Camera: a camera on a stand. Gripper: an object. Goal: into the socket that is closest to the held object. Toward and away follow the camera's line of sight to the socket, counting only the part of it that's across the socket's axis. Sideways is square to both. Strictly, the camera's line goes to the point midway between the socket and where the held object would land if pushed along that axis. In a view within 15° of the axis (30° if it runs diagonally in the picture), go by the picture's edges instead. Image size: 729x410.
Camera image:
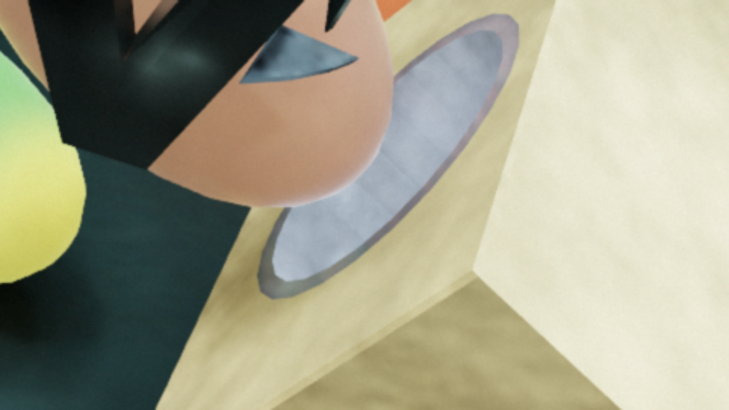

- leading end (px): (357, 172)

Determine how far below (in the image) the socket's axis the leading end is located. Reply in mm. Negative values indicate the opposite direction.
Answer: 4.3

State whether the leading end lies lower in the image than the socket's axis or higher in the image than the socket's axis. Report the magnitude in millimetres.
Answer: lower, 4.3 mm

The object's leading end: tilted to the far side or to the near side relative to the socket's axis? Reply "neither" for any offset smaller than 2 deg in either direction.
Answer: neither
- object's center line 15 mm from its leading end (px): (274, 87)
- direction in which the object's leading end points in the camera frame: [0.63, 0.66, 0.40]

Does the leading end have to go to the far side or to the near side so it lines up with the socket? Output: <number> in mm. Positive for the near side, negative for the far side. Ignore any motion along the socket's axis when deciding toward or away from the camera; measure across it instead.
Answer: -6.8
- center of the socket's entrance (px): (385, 152)
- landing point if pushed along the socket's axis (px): (373, 187)
